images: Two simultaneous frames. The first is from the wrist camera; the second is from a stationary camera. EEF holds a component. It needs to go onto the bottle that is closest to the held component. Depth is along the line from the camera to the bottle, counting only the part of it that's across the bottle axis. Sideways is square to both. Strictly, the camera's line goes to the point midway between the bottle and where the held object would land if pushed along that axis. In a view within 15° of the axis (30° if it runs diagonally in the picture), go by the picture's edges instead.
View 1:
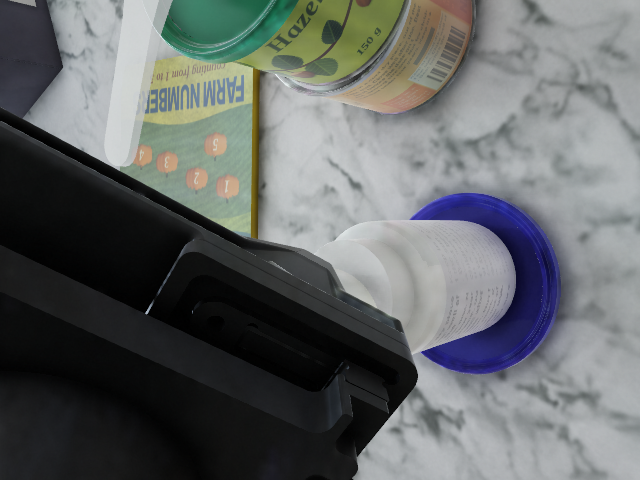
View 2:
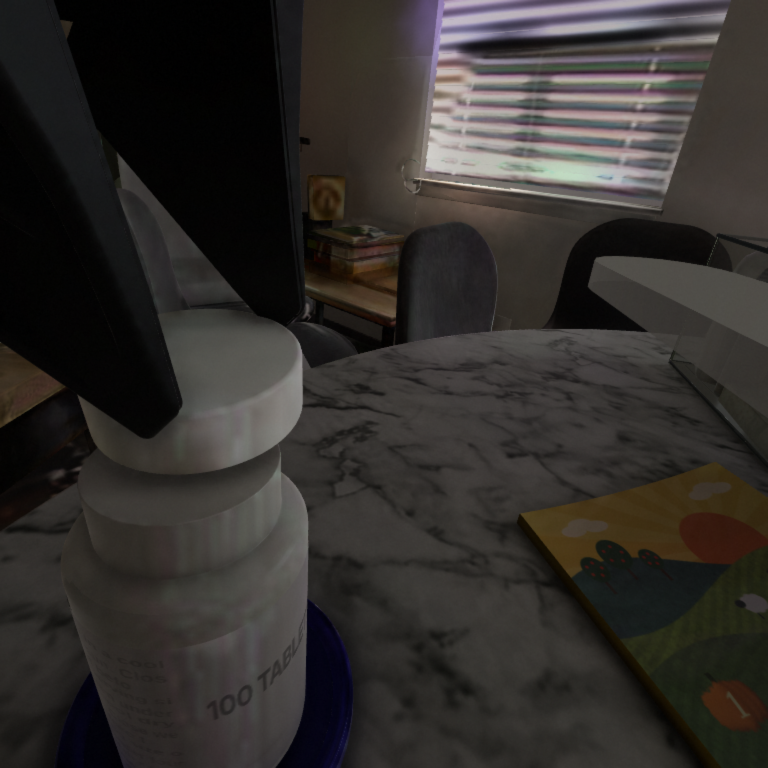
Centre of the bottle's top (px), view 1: [344, 296]
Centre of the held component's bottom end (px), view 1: [326, 333]
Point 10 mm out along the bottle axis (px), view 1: [326, 299]
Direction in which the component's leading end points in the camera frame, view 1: [0.58, 0.08, 0.81]
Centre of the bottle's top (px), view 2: [185, 458]
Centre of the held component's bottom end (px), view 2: [203, 406]
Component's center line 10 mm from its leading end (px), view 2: [196, 370]
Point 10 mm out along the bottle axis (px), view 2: [180, 419]
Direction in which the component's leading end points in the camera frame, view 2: [-0.07, 0.82, 0.56]
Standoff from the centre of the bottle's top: 5.4 mm
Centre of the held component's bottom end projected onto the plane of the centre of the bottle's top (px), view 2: [205, 425]
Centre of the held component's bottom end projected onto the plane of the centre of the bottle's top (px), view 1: [335, 331]
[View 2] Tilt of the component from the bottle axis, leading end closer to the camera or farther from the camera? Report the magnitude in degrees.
6° farther
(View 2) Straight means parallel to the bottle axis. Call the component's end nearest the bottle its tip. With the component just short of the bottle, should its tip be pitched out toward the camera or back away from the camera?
Out toward the camera
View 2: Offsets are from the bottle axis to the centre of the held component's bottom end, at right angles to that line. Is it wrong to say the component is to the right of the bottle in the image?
No
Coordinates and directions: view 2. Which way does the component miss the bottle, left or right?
right
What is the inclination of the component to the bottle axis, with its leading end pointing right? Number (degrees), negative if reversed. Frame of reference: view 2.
3
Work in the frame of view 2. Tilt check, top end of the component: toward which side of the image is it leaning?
Left
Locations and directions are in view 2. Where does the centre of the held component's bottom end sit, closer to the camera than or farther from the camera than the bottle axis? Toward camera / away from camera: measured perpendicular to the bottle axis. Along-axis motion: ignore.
Farther
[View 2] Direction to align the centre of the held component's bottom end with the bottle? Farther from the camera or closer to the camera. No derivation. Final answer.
Closer
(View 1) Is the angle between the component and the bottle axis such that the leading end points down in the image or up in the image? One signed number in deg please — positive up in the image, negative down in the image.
-5
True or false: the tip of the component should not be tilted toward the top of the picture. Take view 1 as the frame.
False
